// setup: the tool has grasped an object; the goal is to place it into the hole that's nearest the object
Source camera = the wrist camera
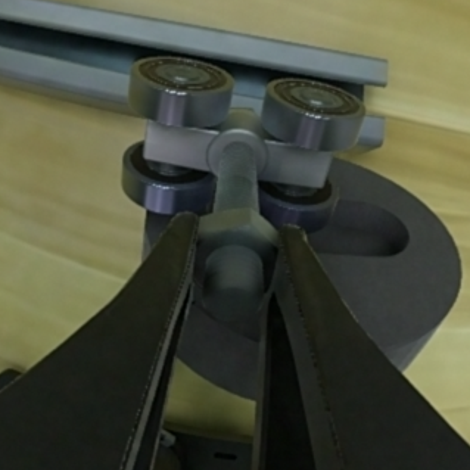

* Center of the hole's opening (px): (312, 221)
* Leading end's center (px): (227, 198)
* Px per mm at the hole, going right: 2.6
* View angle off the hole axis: 55°
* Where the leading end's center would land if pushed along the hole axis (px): (225, 205)
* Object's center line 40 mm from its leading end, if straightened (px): (247, 102)
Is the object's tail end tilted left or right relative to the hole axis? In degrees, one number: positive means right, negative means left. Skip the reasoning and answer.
0
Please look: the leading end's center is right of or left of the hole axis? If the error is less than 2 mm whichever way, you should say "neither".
Left
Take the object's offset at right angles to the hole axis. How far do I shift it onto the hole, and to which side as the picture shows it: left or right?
34.0 mm to the right
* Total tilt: 0°
